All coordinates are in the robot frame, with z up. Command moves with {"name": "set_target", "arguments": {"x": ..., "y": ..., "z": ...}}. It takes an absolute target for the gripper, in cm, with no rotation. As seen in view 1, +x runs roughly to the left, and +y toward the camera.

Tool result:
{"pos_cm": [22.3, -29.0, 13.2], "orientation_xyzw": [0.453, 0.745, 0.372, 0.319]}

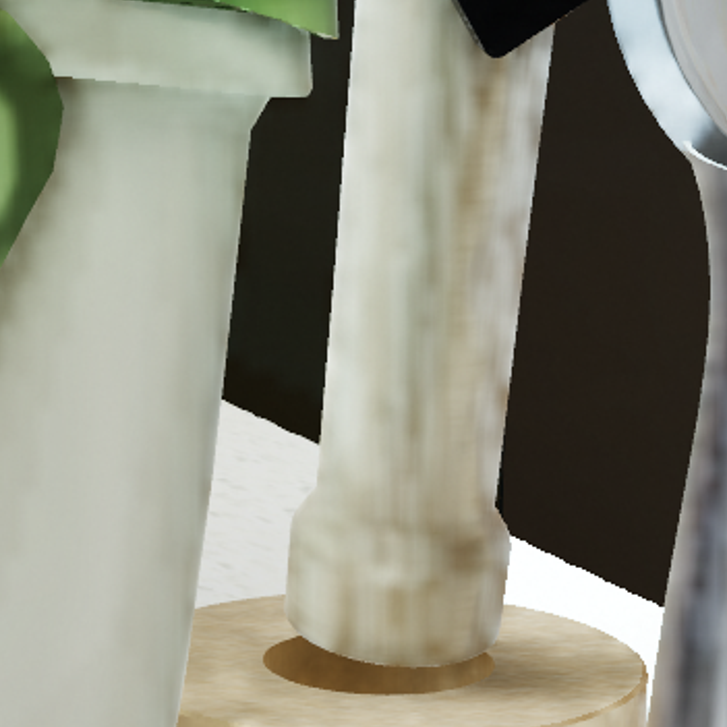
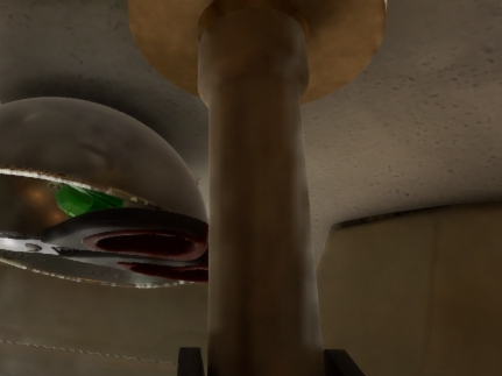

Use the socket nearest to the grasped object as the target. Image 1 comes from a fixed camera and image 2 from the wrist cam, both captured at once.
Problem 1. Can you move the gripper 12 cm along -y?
{"name": "set_target", "arguments": {"x": 22.3, "y": -41.0, "z": 13.2}}
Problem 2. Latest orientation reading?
[0.453, 0.745, 0.372, 0.319]
